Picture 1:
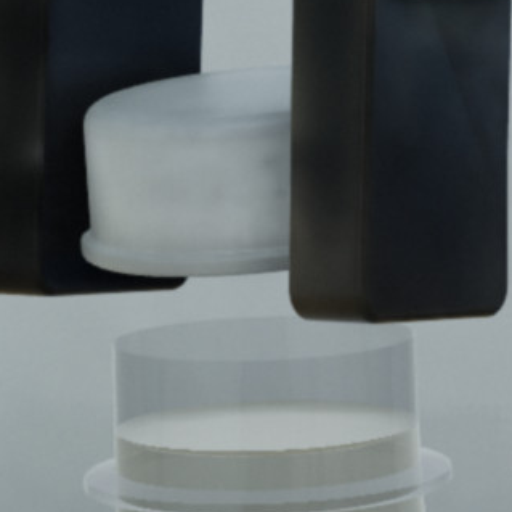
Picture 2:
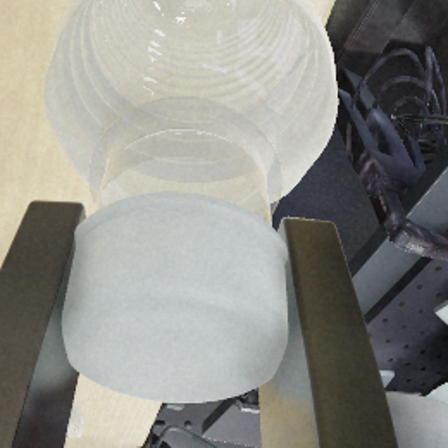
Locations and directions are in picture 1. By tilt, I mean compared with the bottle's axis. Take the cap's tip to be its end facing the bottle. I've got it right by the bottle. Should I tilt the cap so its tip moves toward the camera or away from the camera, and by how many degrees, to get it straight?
Tip toward the camera, 5°
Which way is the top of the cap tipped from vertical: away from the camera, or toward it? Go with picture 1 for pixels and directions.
toward
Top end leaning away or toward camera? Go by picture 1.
toward
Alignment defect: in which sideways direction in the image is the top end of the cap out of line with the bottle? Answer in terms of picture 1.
Left
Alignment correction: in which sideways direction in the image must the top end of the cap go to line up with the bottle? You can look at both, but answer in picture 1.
Right
